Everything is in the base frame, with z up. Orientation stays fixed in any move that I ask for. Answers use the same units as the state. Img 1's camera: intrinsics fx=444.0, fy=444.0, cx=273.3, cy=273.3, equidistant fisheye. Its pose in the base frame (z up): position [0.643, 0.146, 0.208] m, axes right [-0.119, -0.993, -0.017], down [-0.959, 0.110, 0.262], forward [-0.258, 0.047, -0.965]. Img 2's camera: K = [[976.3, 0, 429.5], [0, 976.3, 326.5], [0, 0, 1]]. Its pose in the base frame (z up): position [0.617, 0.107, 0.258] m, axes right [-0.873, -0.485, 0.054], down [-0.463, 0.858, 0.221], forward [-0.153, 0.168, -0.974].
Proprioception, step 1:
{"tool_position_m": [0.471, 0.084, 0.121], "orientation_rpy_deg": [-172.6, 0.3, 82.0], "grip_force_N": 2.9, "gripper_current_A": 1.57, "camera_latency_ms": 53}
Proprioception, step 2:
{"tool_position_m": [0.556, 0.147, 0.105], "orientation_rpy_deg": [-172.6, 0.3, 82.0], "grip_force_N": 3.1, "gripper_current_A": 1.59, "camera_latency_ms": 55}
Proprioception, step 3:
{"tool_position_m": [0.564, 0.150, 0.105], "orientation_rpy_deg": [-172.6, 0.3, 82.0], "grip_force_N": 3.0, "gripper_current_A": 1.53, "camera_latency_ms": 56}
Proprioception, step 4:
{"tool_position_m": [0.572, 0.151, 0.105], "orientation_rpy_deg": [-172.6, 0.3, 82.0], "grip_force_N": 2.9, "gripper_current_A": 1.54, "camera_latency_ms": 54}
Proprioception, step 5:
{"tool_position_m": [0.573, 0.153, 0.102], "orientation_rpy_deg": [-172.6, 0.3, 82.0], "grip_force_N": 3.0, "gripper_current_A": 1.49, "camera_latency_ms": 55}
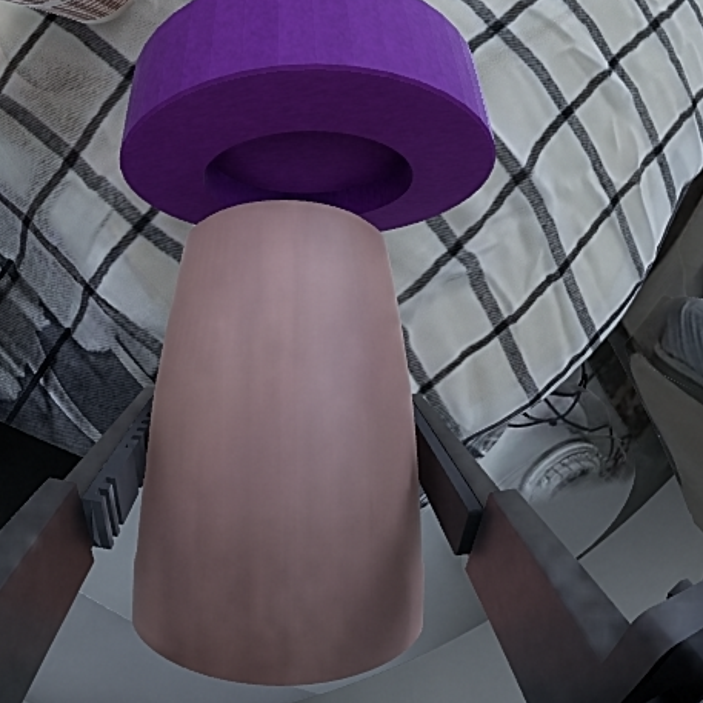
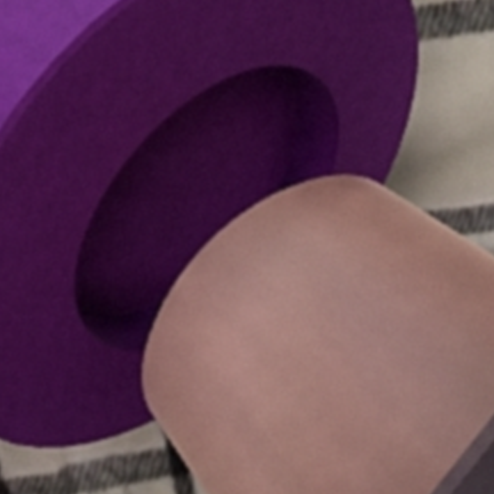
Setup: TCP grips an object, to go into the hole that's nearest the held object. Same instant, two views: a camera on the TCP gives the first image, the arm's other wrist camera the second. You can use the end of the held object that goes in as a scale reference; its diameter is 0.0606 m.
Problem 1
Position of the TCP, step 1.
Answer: [0.471, 0.084, 0.121]

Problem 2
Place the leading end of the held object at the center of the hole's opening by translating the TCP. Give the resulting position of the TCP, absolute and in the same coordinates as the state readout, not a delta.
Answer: [0.590, 0.144, 0.096]
